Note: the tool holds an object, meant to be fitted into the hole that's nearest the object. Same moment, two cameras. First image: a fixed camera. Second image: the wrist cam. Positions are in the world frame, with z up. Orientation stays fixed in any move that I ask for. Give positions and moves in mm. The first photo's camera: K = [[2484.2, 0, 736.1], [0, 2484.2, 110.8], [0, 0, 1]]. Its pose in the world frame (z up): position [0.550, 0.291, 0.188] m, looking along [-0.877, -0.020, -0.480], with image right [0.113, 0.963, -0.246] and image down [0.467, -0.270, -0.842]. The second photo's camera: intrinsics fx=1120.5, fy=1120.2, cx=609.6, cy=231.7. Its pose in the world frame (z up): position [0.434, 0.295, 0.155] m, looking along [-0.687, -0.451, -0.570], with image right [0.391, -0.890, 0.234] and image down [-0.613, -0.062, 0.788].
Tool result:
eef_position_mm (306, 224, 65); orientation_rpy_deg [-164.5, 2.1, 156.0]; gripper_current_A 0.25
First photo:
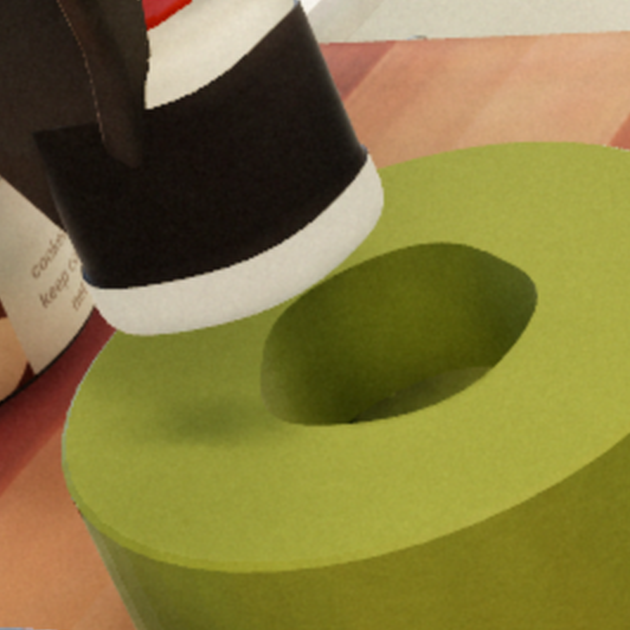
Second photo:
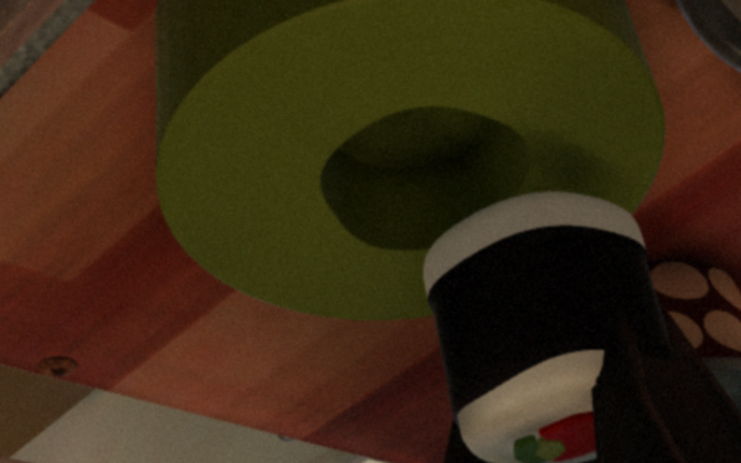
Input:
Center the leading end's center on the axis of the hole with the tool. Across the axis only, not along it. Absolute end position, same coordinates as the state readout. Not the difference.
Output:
(297, 235, 65)

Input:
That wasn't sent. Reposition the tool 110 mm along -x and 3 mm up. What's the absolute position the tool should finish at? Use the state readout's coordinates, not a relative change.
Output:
(196, 224, 68)
